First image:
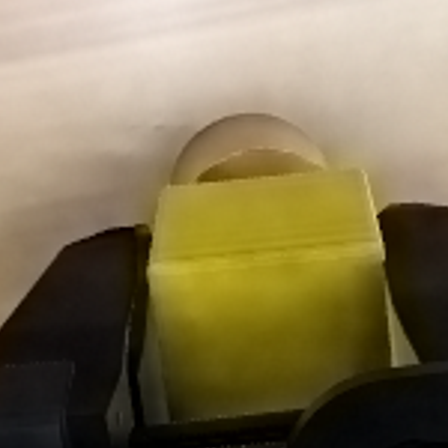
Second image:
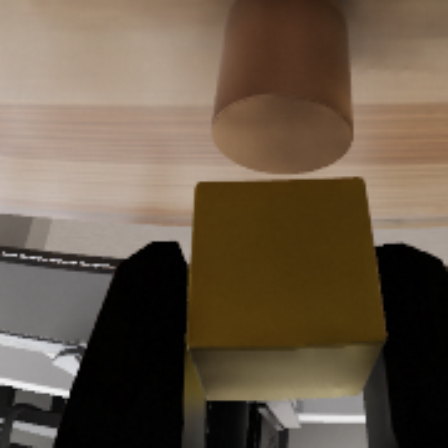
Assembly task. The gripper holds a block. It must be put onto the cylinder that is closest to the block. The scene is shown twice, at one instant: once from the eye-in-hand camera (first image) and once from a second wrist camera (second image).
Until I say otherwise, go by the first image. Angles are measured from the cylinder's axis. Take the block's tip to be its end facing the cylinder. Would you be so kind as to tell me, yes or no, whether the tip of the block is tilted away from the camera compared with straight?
No
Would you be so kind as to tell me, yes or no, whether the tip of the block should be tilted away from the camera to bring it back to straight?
Yes
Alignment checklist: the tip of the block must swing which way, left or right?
left
